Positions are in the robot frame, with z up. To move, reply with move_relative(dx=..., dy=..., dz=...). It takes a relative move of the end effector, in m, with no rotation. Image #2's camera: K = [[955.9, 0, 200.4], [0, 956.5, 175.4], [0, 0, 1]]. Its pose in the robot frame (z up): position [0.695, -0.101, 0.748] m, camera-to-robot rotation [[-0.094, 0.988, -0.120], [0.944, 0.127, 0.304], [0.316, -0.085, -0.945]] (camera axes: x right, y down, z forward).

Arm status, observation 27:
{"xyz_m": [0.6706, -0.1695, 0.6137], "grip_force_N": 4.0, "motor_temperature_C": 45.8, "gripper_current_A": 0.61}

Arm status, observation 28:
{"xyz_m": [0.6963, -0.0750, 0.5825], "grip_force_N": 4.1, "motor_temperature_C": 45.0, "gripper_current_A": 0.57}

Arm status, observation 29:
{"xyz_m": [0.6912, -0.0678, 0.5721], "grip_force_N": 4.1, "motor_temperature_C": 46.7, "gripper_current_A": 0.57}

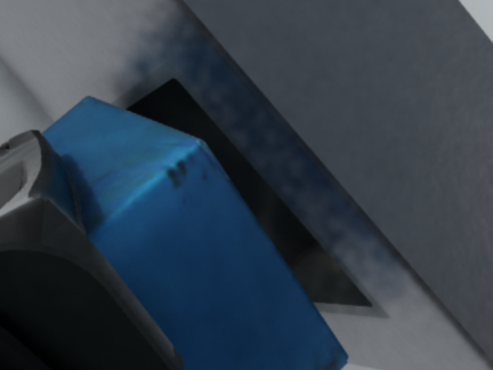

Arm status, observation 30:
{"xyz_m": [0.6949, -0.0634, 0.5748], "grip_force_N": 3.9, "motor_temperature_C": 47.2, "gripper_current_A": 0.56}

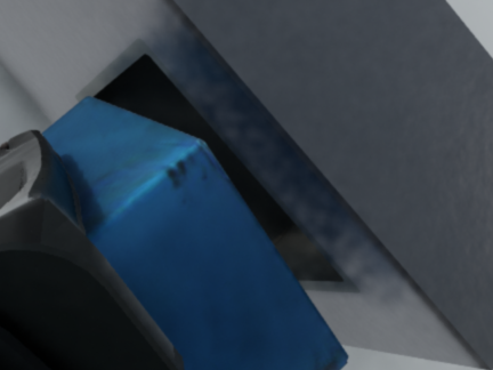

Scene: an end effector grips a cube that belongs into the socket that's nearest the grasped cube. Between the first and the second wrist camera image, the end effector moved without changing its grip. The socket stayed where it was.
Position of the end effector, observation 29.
[0.6912, -0.0678, 0.5721]
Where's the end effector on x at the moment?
0.6949 m
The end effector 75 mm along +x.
move_relative(dx=0.0750, dy=0.0000, dz=0.0000)
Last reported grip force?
3.9 N
